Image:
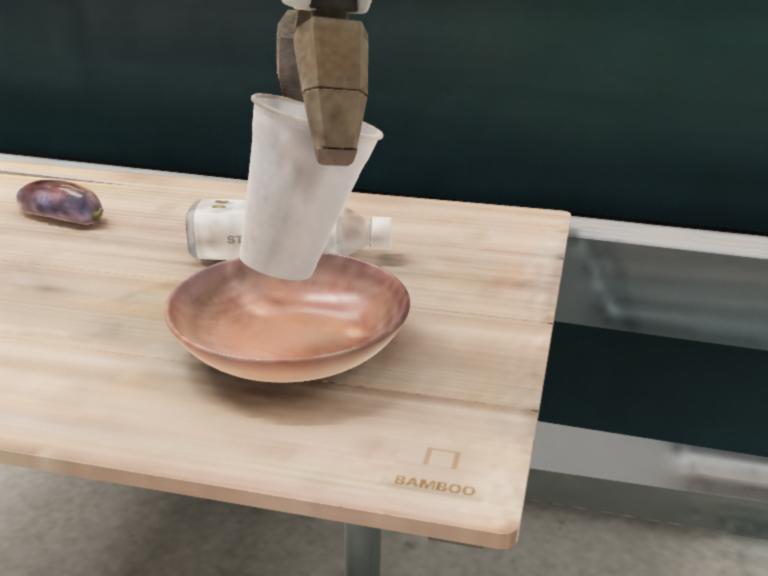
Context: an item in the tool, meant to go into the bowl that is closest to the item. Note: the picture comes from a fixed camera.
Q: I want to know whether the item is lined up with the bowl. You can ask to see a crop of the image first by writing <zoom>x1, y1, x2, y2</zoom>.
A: <zoom>10, 60, 460, 510</zoom>
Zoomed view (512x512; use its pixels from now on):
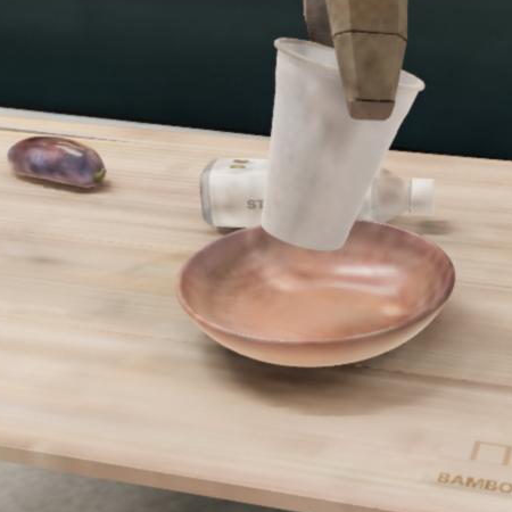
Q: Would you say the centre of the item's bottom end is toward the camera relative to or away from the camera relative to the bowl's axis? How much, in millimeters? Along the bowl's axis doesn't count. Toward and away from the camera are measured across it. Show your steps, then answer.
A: Bottom at (302, 234), bowl at (316, 271)
Gap along the axis ≈ 38.8 mm
Pushed straight in, it lands at (304, 281)
Its miss has a component of 9.8 px toward the camera
Scale that way ≈ 0.6 px/mm
Offset = 9.8 / 0.6 = 16.3 mm
Final answer: Toward, 16.3 mm
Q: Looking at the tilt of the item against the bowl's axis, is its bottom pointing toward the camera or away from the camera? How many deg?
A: Toward, 6 deg
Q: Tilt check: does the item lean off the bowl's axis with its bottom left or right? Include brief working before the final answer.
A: Bottom at (302, 234)
50 mm back along its center line: (320, 169)
If it were straight, that would be at (299, 169)
The difference has a component of 21.3 px right
At about 1.43 px/mm, that's 21.3 / 1.43 = 14.9 mm
Its tail end leans asin(14.9 / 50) = 17° that way, so its bottom points left
Final answer: Left
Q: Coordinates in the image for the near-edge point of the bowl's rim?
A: (320, 339)
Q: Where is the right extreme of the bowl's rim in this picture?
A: (449, 265)
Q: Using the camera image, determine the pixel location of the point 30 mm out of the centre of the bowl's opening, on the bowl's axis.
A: (315, 235)
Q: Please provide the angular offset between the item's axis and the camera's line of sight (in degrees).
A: 73 deg
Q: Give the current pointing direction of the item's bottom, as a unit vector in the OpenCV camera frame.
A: [-0.29, 0.91, 0.29]
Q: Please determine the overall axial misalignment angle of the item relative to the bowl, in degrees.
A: 18 deg
